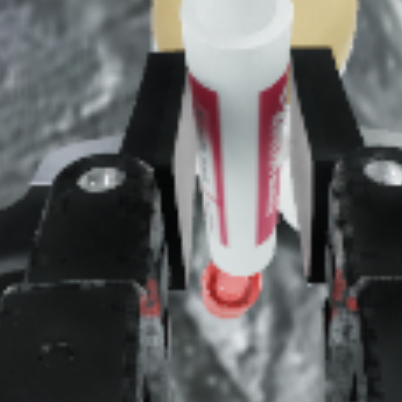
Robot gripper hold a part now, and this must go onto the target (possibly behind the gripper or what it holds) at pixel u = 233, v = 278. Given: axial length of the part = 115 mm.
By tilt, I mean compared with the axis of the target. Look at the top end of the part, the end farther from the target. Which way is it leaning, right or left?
Left
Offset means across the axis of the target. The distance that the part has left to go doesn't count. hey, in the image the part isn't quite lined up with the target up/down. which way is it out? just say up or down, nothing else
up
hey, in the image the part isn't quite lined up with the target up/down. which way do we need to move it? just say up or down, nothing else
down
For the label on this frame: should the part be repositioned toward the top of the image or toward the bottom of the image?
Bottom
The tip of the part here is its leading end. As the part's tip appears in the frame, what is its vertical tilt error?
Tip tilted down
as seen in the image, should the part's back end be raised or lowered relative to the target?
it should be lowered.
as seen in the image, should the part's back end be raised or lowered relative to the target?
it should be lowered.
